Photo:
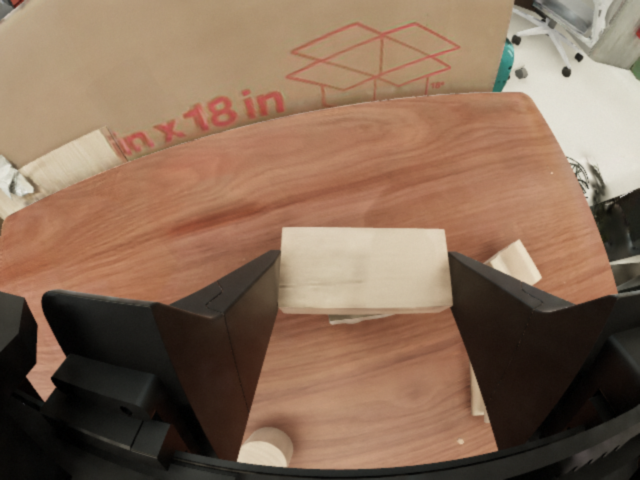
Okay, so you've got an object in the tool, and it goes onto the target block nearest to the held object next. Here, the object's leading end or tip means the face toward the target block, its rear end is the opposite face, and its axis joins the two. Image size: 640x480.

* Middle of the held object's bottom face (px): (363, 277)
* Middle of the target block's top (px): (362, 279)
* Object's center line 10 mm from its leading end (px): (366, 269)
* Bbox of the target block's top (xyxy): [319, 238, 406, 323]
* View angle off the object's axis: 16°
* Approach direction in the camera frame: [0.03, 0.30, 0.95]

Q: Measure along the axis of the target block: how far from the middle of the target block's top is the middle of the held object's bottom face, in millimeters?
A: Hard to tell when looking along the axis: roughly 0 to 9 mm. A look from the side would settle it.
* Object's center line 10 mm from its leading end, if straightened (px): (366, 272)
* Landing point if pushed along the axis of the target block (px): (362, 277)

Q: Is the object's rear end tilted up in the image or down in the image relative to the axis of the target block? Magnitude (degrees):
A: Up, 4°

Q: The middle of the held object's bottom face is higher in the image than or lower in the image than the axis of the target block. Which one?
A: Higher

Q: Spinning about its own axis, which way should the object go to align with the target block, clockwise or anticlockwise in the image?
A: It should go anticlockwise.

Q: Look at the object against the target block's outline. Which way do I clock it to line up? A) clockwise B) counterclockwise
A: B
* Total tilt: 4°
